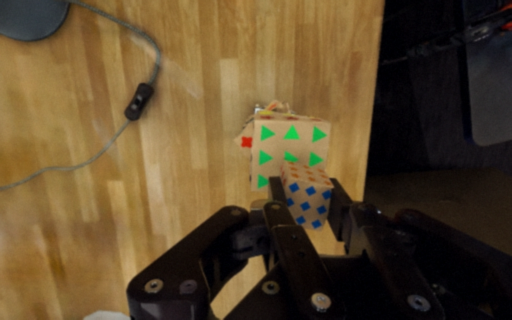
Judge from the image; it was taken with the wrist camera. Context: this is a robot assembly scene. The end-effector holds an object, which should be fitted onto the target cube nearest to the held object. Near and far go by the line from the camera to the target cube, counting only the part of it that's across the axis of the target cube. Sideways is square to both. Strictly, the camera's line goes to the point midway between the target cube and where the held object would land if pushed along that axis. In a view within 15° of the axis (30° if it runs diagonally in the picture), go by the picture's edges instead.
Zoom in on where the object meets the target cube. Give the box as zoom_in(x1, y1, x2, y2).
zoom_in(170, 50, 370, 250)
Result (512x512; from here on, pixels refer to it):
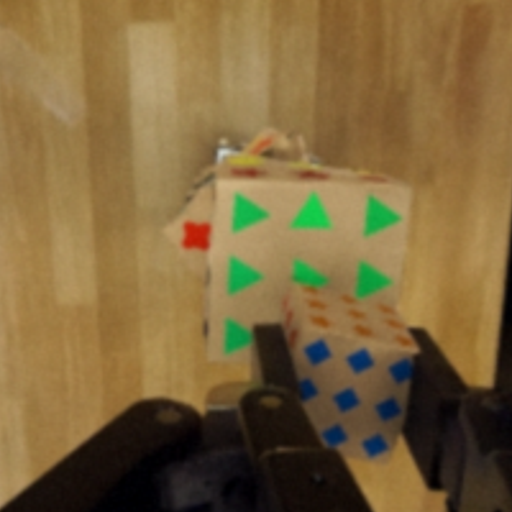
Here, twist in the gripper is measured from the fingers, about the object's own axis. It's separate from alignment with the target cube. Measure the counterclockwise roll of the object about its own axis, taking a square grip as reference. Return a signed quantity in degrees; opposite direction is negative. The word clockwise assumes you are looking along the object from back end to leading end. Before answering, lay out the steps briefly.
Across its leading end, its midline runs from [273, 330] to [379, 356]
Square in the fingers, that would run from [271, 342] to [382, 344]
So it's rolled about 13° clockwise
Final answer: -13
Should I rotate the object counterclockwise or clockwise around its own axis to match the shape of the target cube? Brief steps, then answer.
Across its leading end, its midline runs from [273, 330] to [379, 356]
Matched to the target cube, that would run from [271, 340] to [382, 346]
So it's rolled about 12° clockwise
Final answer: Counterclockwise
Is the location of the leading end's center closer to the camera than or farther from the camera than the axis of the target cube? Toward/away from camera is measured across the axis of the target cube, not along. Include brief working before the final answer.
Leading end at [326, 343], target cube at [306, 278]
Gap along the axis ≈ 16.6 mm
Pushed straight on, it lands at [319, 323]
Its miss has a component of 47.1 px farther from the camera
Scale that way ≈ 3.31 px/mm
Offset = 47.1 / 3.31 = 14.2 mm
Final answer: Farther
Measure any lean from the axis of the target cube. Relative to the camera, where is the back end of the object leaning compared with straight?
Away from the camera
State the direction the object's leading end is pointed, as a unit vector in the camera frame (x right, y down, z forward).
[-0.01, -0.33, 0.94]
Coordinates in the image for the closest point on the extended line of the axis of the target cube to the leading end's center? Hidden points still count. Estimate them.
[312, 294]
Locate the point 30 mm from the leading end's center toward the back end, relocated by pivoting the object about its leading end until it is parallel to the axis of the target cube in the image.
[343, 390]
